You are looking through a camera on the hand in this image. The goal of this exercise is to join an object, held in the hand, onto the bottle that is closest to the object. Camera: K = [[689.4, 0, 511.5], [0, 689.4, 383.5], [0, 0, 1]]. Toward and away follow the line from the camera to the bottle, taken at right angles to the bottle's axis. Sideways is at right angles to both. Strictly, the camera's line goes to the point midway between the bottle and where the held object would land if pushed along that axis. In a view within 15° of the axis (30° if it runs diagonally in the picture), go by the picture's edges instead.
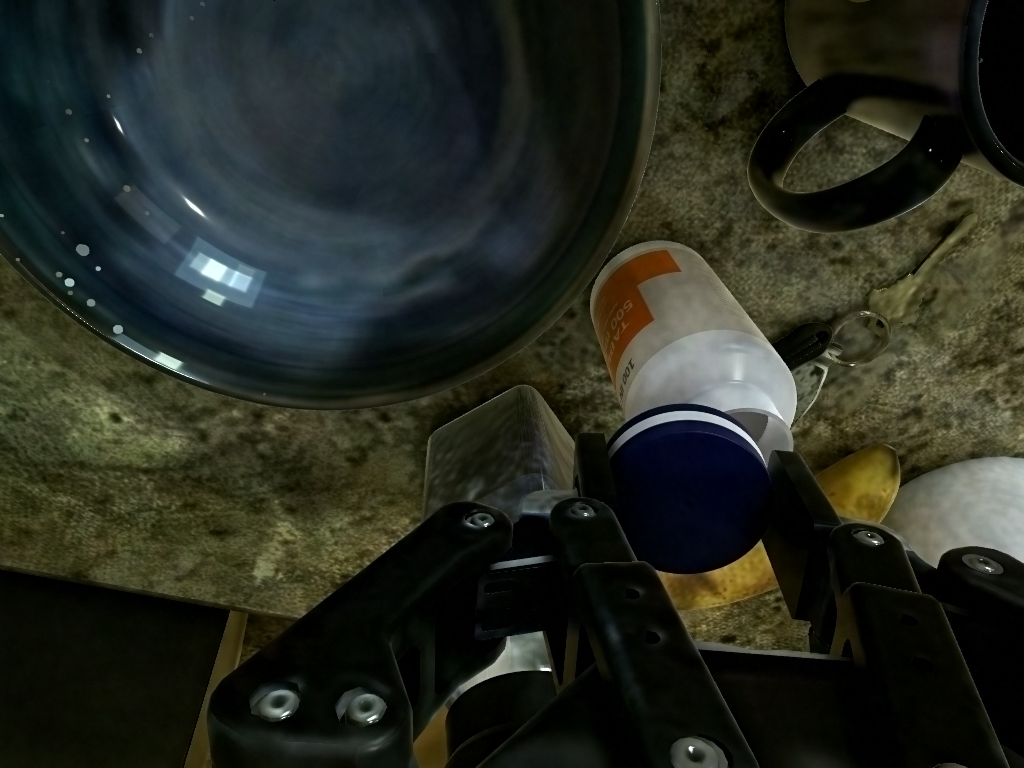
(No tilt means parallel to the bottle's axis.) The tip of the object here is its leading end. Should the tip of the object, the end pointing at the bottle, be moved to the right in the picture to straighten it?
No
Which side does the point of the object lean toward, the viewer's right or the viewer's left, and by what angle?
The viewer's right, 4°
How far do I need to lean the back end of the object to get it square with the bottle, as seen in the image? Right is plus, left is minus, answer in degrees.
4°
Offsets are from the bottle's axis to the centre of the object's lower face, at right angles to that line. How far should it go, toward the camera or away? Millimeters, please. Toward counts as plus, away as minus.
-15.2 mm
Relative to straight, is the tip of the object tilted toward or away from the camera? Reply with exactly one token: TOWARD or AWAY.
AWAY
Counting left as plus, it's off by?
14.9 mm
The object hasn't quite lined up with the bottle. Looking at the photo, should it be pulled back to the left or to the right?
It should be pulled back to the right.
